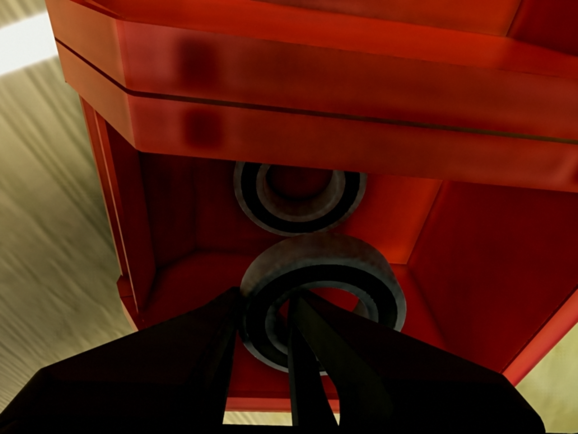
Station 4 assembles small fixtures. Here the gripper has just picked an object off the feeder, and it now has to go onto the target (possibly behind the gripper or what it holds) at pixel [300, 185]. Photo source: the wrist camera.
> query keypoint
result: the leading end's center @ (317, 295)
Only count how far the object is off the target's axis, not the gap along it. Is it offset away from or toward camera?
Away
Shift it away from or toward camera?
Toward
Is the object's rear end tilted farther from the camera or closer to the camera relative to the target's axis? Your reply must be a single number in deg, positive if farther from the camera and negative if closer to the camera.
-4.6
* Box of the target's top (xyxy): [232, 119, 368, 238]
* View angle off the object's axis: 44.2 degrees
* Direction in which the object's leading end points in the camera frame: [-0.04, -0.50, 0.86]
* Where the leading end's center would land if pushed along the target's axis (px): (308, 231)
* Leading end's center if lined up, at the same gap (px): (308, 244)
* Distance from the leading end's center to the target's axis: 24 mm
